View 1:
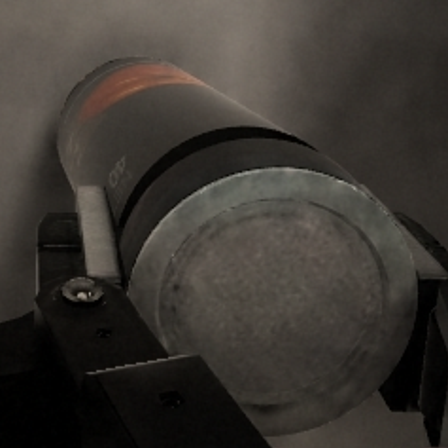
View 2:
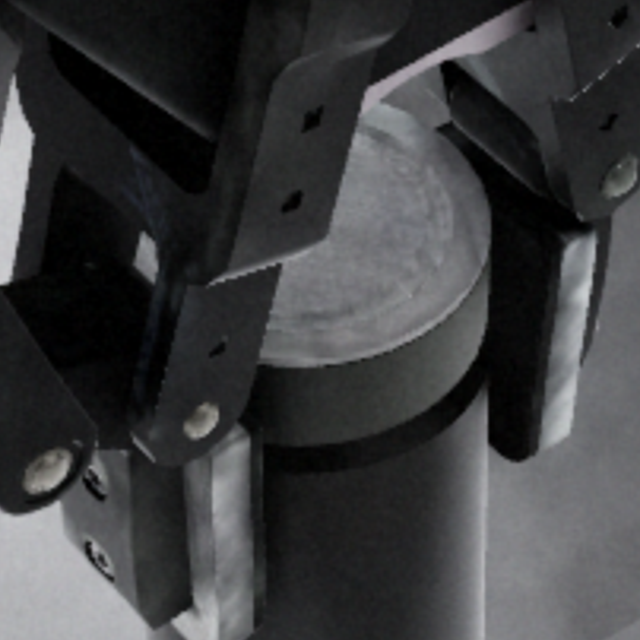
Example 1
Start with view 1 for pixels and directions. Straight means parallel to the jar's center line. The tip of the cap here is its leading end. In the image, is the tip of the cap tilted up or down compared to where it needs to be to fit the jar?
up
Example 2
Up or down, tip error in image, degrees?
Up 6°
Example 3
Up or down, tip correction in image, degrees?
Down 6°
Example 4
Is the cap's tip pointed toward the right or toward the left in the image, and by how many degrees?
Toward the right, 3°
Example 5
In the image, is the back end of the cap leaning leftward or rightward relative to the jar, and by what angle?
Leftward, 3°
